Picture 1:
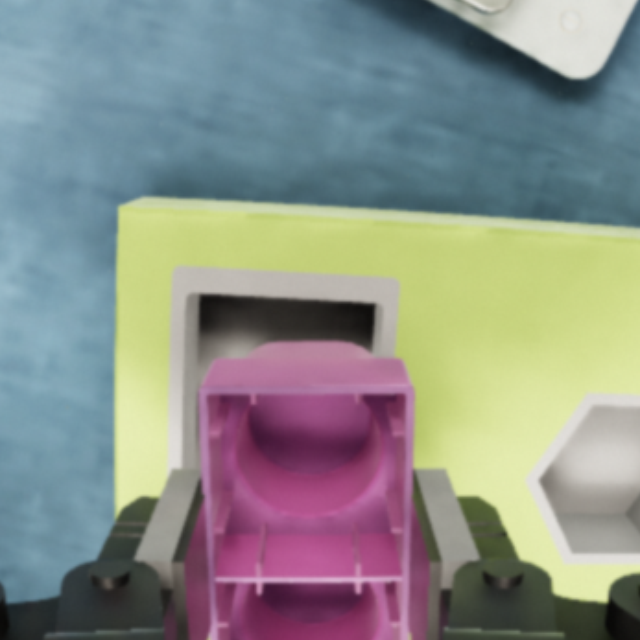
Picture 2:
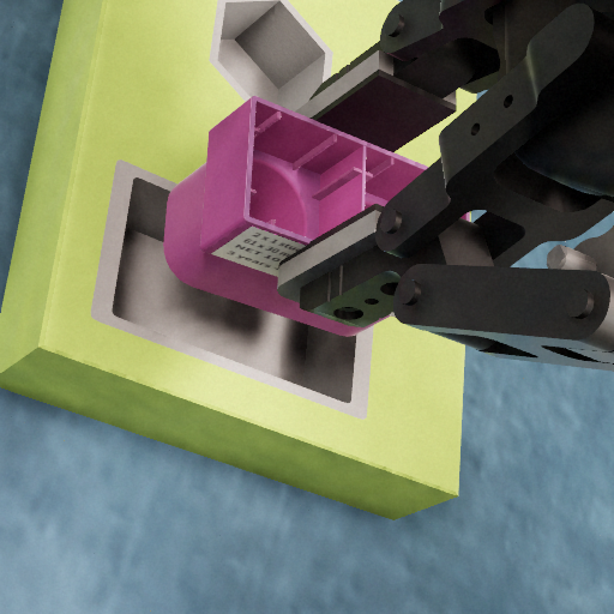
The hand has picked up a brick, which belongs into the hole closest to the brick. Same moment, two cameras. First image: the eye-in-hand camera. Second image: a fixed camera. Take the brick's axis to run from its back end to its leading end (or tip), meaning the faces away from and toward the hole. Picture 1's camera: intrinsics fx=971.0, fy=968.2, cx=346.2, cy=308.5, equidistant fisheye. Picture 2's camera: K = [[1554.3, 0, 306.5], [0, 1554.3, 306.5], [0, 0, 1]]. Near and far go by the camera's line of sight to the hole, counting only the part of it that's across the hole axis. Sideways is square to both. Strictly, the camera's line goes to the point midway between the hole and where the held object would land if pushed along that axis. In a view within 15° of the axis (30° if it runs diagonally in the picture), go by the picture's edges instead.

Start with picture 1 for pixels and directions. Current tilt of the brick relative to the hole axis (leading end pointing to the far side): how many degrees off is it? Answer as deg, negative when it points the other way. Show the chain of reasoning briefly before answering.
Leading end at (310, 493)
30 mm back along its center line: (309, 559)
If it were straight, that would be at (309, 560)
The difference has a component of 0.7 px to the near side
At about 5.57 px/mm, that's 0.7 / 5.57 = 0.1 mm
Its back end leans asin(0.1 / 30) = 0° that way
So: 0

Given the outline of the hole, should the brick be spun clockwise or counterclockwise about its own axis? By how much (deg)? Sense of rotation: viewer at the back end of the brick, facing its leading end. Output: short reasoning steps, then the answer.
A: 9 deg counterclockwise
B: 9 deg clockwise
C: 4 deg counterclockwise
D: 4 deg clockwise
Across its leading end, its midline runs from (237, 493) to (384, 492)
Matched to the hole, that would run from (237, 488) to (384, 496)
So it's rolled about 4° counterclockwise
So: D

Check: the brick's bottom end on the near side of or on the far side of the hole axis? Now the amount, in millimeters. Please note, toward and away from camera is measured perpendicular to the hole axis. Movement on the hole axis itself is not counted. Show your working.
Picture 1: leading end at (310, 493), hole at (276, 469)
Picture 2: leading end at (270, 260), hole at (244, 292)
Let g be the gap along the axis, d the offset away from picture 1's camera, and s the offset to the right in picture 1
s ≈ 7.0 mm
In picture 1 it looks 3.8 mm out along the axis: 0.34 g + 0.94 d - 0.05 s = 3.8
In picture 2 it looks 9.4 mm out along the axis: 0.64 g + 0.52 d + 0.57 s = 9.4
Solving: g = 6.9 mm, d = 1.9 mm
So: Far side, 1.9 mm
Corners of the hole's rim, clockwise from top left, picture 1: (185, 292), (383, 303), (359, 625), (180, 614)
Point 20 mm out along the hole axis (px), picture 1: (271, 507)
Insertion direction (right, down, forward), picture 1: [-0.03, -0.18, 0.98]
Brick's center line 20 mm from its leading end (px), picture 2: (318, 229)
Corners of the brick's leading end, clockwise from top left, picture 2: (169, 171), (369, 245), (366, 344), (159, 277)
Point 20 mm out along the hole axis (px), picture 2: (291, 263)
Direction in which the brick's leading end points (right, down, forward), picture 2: [-0.57, 0.33, 0.75]
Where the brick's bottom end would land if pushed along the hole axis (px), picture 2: (254, 270)
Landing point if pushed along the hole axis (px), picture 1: (311, 480)
